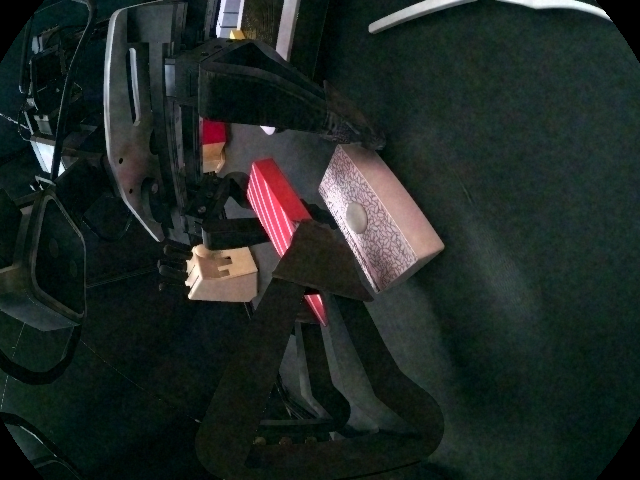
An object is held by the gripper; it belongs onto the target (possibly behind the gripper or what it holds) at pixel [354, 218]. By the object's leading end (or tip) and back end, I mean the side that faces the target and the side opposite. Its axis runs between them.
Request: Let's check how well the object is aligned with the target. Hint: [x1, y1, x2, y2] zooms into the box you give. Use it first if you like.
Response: [180, 100, 460, 380]
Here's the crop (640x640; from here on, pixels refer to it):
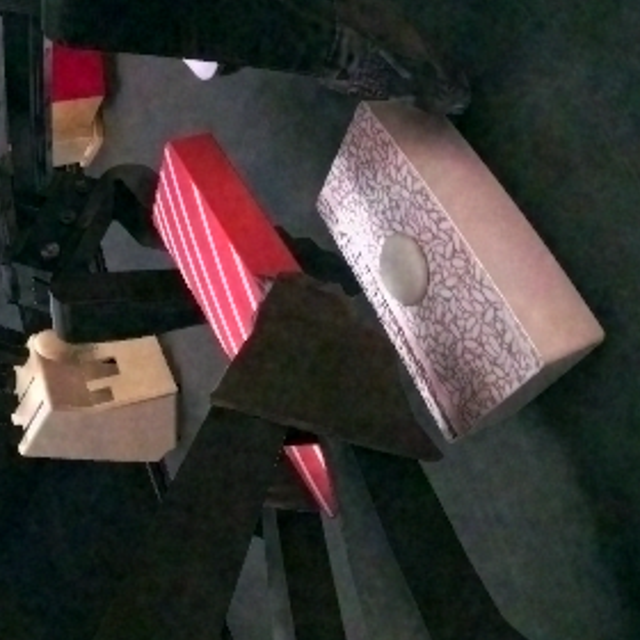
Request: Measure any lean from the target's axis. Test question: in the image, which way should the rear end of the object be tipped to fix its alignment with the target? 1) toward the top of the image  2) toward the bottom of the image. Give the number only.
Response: 1
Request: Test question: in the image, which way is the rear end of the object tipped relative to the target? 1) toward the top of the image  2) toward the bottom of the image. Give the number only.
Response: 2
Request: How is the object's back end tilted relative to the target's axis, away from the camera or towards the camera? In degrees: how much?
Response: 6 degrees towards
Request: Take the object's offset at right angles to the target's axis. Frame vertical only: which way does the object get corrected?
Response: Toward the top
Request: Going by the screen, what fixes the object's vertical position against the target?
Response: Bring it higher
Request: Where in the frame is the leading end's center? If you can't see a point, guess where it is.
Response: (284, 306)
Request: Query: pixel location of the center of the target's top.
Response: (398, 270)
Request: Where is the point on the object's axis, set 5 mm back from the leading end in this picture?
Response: (262, 315)
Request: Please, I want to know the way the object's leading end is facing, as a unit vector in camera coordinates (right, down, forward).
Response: [0.78, -0.32, 0.53]
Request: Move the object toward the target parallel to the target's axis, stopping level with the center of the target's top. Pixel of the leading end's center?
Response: (394, 280)
